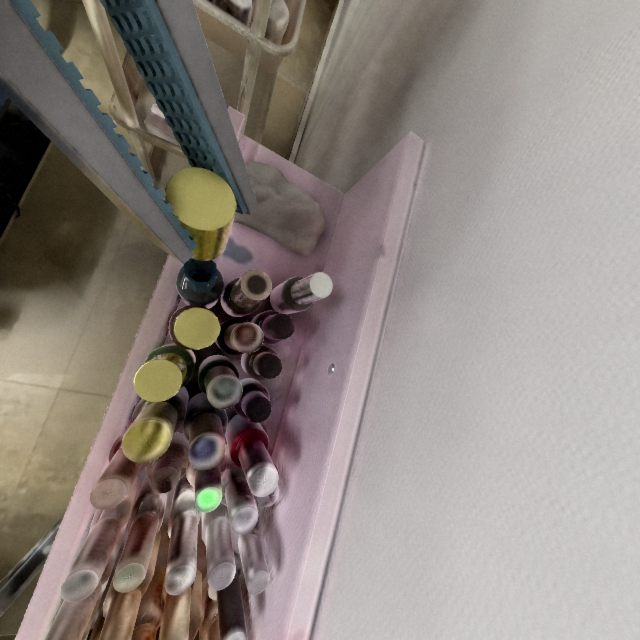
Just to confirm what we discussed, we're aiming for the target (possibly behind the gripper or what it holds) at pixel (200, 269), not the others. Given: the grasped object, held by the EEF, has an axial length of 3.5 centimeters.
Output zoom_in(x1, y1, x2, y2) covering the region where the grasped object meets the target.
zoom_in(140, 160, 280, 300)
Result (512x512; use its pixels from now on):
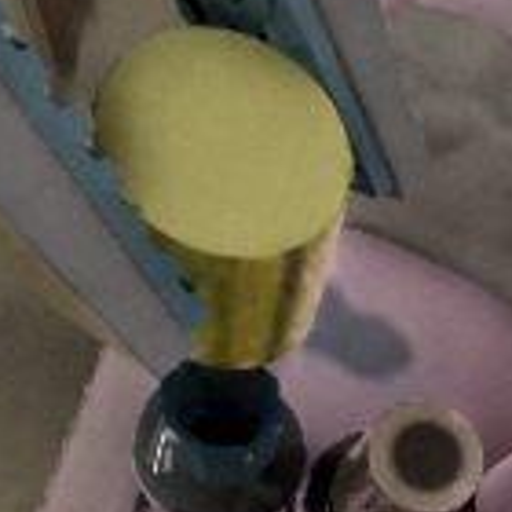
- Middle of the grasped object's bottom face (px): (226, 283)
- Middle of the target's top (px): (222, 401)
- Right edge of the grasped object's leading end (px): (319, 296)
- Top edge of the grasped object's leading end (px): (228, 197)
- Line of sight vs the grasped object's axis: 20°
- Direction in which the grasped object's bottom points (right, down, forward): [-0.42, 0.06, 0.91]
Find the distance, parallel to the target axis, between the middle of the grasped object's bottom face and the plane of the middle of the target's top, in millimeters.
Hard to tell from nearly end-on: roughly 16 to 32 mm. A side view would help.
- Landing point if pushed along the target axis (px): (225, 335)
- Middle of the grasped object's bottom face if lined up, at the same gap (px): (222, 360)
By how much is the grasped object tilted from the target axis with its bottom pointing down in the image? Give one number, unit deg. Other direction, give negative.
1
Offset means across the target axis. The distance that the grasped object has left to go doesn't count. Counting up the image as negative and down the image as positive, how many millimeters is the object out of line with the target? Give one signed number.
-9 mm
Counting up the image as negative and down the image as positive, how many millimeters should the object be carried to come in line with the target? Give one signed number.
+9 mm
